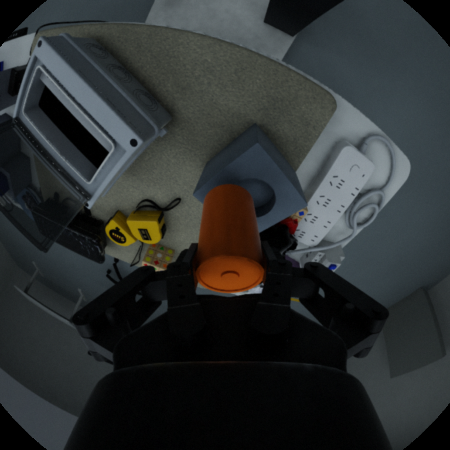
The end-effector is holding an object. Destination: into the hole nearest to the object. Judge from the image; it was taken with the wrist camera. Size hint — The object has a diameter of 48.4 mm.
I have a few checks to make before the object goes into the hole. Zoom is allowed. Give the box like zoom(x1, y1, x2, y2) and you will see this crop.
zoom(120, 130, 310, 320)
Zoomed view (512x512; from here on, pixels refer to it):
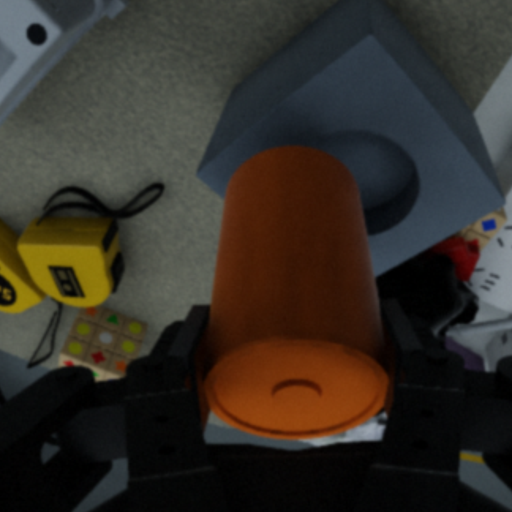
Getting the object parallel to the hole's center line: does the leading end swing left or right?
right
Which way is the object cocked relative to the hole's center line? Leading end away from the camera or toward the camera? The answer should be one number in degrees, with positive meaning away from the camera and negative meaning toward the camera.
0
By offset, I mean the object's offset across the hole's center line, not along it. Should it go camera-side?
No.
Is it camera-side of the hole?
Yes.
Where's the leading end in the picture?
x=292, y=202
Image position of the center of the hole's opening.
x=353, y=187
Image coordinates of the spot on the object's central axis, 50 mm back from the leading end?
x=294, y=306
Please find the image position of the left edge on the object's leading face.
x=225, y=201
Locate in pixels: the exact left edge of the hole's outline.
x=287, y=182
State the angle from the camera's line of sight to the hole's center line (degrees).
36°
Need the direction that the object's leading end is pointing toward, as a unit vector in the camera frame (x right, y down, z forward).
[0.00, -0.68, 0.73]
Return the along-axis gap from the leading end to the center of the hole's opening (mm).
22 mm
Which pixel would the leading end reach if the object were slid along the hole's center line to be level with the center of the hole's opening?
x=297, y=169
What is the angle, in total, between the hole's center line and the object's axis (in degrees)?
6°
